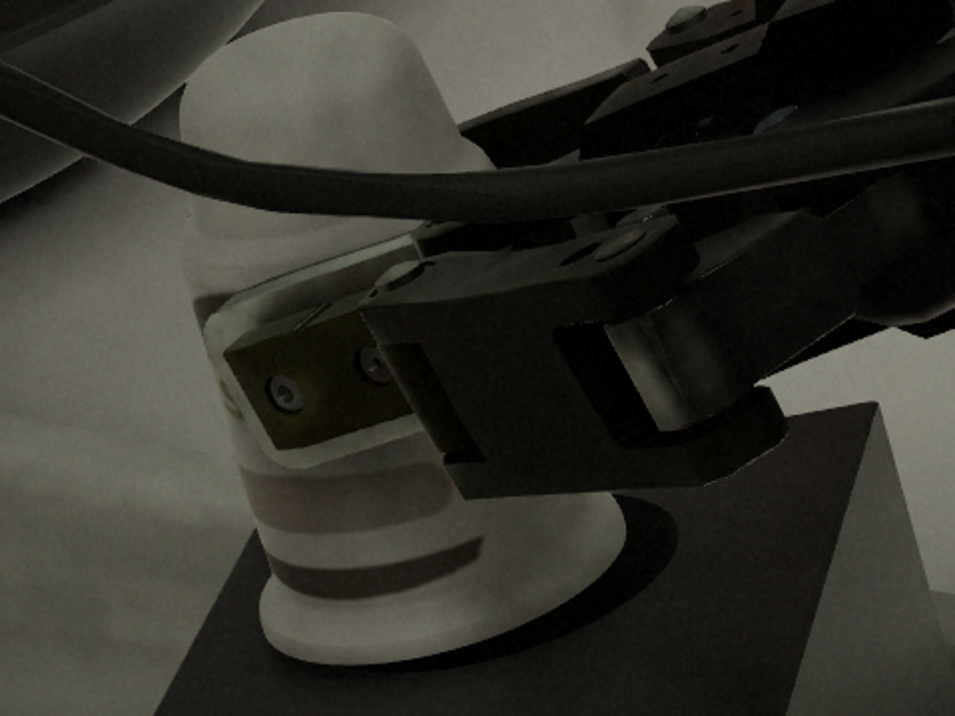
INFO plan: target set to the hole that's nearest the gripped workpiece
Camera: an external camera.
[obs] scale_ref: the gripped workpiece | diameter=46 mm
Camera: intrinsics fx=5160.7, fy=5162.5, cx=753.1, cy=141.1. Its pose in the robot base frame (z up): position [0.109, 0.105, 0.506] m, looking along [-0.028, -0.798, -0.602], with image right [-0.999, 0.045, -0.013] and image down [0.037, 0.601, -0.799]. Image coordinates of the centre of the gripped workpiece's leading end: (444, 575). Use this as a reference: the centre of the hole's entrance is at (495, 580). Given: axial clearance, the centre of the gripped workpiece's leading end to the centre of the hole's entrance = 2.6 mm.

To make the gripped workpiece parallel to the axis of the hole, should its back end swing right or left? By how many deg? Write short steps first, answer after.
Leading end at (444, 575)
50 mm back along its center line: (333, 202)
If it were straight, that would be at (330, 203)
The difference has a component of 3.3 px right
At about 8.42 px/mm, that's 3.3 / 8.42 = 0.4 mm
Its back end leans asin(0.4 / 50) = 0° that way
Answer: 0 deg

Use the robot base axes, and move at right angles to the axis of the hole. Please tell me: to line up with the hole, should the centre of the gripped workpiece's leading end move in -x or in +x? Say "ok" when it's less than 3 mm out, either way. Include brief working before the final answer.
Move right ≈ 5.7 mm, along [-0.97, -0.19, 0.17]
Move away from the camera ≈ -0.1 mm, along [0.13, -0.93, -0.34]
x: 5.7 × -0.97 + -0.1 × 0.13 = -5.5 mm
Answer: -x

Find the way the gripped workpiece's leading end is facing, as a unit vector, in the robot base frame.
[-0.22, 0.30, -0.93]

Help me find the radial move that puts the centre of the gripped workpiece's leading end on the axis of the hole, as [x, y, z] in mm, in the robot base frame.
[-5.5, -1.0, 1.0]

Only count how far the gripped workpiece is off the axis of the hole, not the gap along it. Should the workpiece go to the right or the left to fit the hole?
It should go to the right.

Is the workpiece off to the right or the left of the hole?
It's off to the left.

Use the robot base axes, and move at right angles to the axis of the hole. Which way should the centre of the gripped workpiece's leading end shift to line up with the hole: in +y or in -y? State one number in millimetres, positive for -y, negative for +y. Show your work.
Move right ≈ 5.7 mm, along [-0.97, -0.19, 0.17]
Move away from the camera ≈ -0.1 mm, along [0.13, -0.93, -0.34]
y: 5.7 × -0.19 + -0.1 × -0.93 = -1.0 mm
Answer: 1.0
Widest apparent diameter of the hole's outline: 381 px
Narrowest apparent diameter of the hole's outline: 146 px
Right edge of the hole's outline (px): (676, 524)
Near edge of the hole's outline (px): (517, 652)
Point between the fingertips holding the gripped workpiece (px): (353, 307)
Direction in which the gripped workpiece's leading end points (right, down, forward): [0.24, 0.91, 0.32]
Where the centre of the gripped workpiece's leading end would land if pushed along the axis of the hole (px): (450, 594)
